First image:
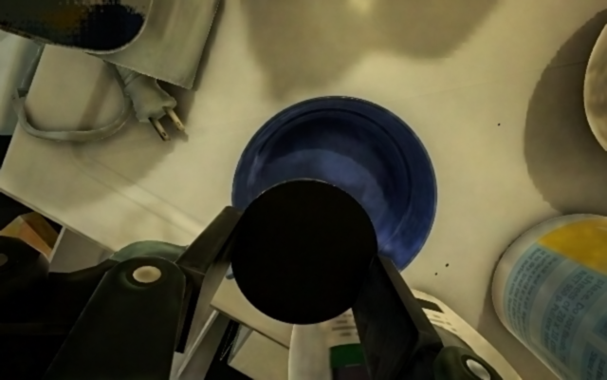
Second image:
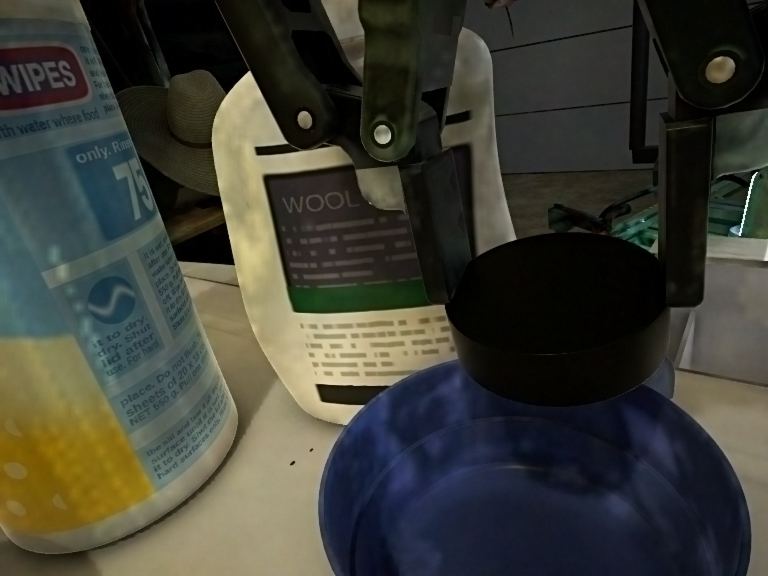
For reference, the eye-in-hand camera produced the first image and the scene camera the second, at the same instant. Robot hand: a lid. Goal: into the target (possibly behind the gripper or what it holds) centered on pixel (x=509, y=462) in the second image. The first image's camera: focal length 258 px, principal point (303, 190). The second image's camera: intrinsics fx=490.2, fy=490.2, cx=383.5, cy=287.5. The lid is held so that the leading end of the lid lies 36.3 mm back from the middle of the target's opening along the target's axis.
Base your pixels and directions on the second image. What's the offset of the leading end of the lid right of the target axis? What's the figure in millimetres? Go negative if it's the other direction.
13
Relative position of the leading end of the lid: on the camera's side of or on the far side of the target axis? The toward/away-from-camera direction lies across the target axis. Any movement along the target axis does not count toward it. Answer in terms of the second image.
far side
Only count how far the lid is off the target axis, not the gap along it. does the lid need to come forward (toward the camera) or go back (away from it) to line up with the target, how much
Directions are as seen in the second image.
forward, 7 mm
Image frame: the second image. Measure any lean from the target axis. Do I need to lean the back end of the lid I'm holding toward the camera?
No.
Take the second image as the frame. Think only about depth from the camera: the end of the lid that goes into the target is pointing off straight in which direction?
Away from the camera
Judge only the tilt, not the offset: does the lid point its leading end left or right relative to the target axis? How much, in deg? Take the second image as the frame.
3.7° right
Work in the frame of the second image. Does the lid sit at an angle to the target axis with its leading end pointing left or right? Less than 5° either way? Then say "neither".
neither
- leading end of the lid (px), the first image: (303, 241)
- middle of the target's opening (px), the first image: (332, 204)
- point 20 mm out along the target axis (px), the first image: (336, 216)
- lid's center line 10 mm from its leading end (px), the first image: (304, 249)
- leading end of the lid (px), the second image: (554, 332)
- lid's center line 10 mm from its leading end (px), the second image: (550, 299)
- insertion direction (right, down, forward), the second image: [0.18, 0.89, 0.42]
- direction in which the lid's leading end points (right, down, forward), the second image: [0.27, 0.82, 0.51]
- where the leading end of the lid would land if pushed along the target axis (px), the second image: (559, 444)
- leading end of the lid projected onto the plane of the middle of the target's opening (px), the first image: (305, 213)
